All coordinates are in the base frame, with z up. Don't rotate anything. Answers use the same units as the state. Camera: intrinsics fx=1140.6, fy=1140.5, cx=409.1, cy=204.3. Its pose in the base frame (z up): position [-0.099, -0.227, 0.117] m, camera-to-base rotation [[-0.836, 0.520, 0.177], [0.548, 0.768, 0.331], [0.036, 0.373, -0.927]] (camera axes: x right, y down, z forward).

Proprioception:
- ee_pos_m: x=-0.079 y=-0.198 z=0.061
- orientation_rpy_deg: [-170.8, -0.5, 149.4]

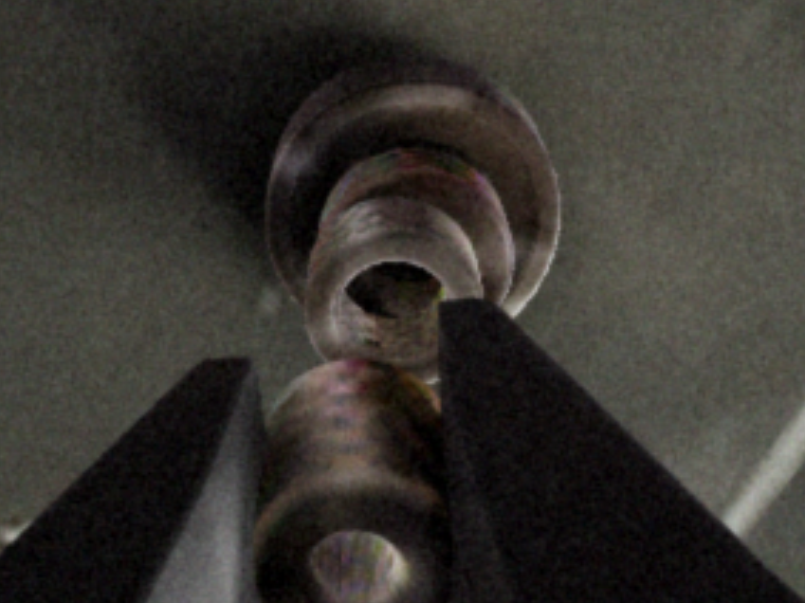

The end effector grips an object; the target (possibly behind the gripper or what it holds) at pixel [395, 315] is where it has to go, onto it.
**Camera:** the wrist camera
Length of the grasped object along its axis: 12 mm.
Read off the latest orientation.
[-170.8, -0.5, 149.4]
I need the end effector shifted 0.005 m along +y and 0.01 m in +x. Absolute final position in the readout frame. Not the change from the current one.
x=-0.069 y=-0.193 z=0.061
